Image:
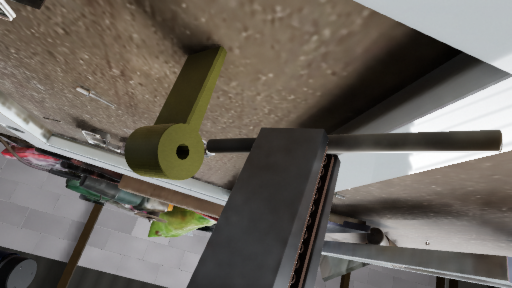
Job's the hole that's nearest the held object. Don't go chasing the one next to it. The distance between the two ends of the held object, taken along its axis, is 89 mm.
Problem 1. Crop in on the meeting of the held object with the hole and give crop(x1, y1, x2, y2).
crop(140, 80, 260, 200)
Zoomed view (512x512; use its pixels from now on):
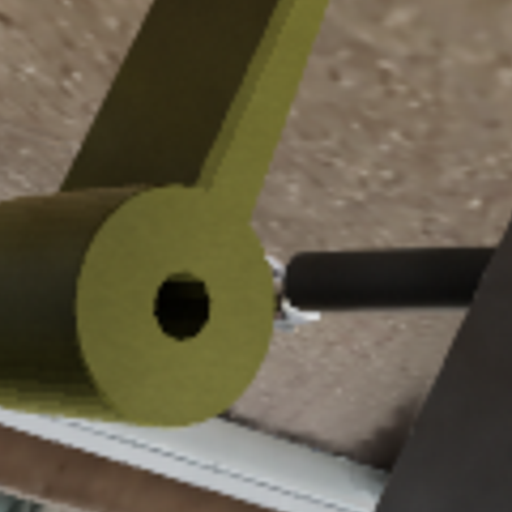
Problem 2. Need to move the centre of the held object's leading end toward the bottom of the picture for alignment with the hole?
Yes
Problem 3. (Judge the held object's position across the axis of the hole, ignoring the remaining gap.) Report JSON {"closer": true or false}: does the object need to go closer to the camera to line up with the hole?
{"closer": false}
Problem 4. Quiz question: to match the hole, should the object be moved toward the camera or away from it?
Away from it
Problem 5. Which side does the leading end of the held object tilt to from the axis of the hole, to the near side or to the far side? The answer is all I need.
Near side
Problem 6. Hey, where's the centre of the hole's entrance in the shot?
[182, 306]
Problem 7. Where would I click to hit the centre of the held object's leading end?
[300, 282]
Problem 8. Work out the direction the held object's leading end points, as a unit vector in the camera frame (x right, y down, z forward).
[-0.85, 0.02, 0.52]
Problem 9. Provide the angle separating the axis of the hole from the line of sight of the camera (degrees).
37
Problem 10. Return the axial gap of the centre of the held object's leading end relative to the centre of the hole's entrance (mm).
21.0
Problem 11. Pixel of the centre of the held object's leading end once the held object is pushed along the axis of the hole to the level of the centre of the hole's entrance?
[161, 282]
